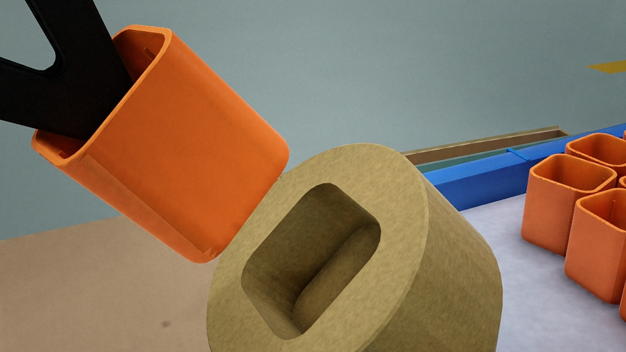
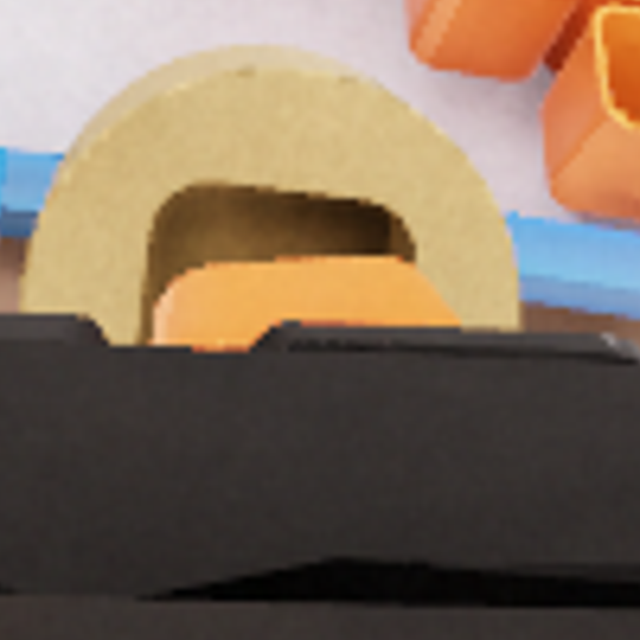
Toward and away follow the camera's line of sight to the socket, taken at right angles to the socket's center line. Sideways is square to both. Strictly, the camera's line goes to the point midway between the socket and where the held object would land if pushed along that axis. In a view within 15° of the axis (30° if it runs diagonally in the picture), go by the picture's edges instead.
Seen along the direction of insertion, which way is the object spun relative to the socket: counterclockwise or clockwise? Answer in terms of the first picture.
It's spun counterclockwise.
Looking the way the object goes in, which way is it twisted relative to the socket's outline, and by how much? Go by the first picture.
Counterclockwise, 10.9°
